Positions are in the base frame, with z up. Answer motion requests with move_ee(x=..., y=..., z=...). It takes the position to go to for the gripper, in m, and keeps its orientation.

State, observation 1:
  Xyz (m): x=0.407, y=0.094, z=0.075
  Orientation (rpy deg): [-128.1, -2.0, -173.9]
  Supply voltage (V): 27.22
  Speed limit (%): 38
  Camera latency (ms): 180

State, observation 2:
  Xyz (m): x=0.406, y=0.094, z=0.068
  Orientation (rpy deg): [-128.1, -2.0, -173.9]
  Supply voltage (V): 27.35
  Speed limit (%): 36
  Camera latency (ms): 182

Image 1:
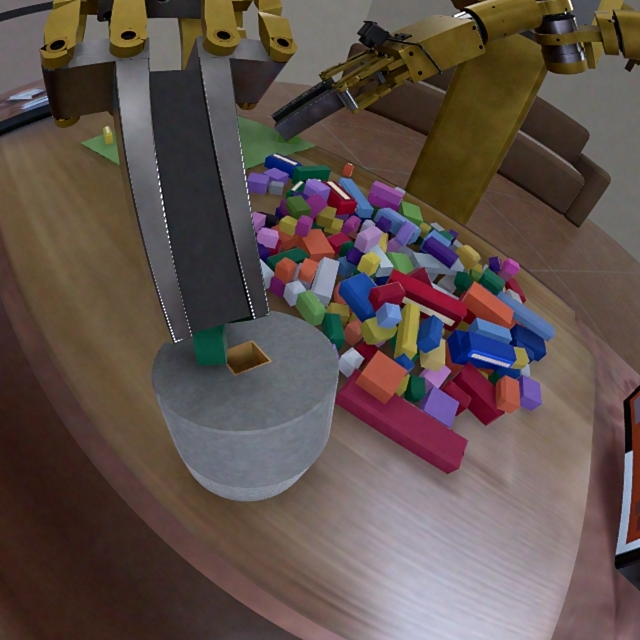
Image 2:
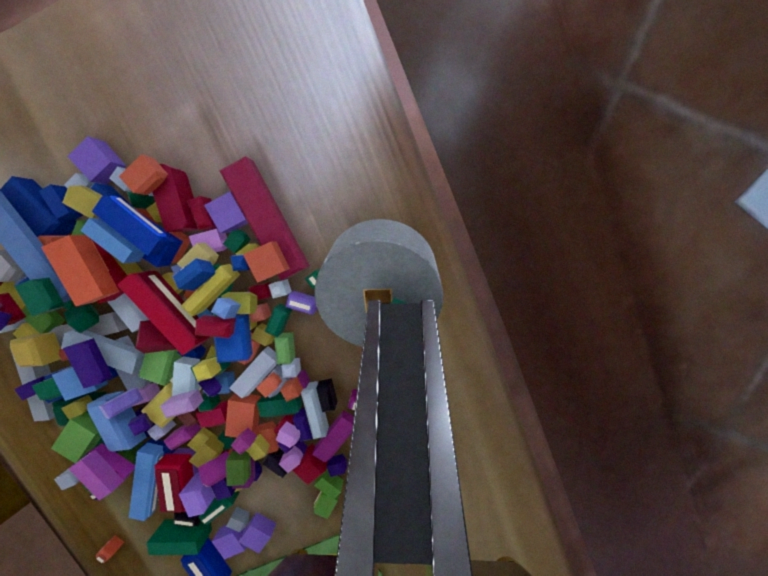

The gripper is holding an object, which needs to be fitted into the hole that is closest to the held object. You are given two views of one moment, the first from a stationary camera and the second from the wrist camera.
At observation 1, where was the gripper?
x=0.407, y=0.094, z=0.075
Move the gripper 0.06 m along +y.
move_ee(x=0.406, y=0.154, z=0.068)
